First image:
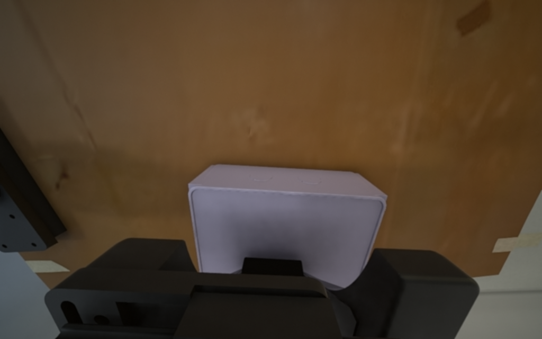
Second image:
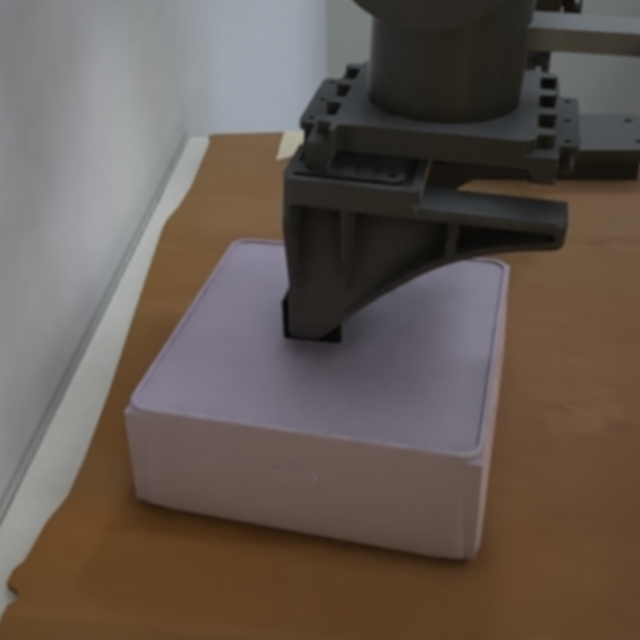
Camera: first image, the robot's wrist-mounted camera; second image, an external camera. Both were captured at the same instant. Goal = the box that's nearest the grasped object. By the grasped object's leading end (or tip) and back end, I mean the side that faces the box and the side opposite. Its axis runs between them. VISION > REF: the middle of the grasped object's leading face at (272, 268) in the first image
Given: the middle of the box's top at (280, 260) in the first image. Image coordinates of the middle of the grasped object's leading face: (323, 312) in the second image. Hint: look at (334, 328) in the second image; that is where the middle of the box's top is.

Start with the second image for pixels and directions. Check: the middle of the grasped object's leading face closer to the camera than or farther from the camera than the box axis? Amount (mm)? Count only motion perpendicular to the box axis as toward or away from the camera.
Farther, 8.1 mm
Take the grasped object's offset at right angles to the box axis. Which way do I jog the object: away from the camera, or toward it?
toward
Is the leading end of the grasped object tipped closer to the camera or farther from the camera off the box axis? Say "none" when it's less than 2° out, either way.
none
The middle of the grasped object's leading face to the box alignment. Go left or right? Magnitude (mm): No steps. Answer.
Right, 4.7 mm
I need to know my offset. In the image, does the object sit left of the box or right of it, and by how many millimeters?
Left of it, 4.7 mm
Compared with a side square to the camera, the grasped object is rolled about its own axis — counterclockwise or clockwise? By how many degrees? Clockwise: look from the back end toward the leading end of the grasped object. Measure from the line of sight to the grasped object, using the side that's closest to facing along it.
Clockwise, 13°
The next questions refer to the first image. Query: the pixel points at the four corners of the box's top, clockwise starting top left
(190, 187), (385, 199), (347, 313), (206, 302)
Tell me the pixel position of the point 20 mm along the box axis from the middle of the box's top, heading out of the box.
(280, 282)
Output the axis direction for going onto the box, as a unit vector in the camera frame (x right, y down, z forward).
[0.04, -0.34, 0.94]
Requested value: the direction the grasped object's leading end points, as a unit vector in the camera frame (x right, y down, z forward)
[0.04, -0.35, 0.94]
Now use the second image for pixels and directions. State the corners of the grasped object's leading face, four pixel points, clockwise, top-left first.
(307, 283), (361, 287), (341, 345), (282, 340)
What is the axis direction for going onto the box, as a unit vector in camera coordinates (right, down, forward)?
[0.08, 0.86, 0.50]
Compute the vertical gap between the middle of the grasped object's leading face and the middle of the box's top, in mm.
3.5 mm
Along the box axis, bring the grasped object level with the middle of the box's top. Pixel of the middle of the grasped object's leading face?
(323, 319)
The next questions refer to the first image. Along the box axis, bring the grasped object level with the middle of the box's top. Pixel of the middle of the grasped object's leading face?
(272, 264)
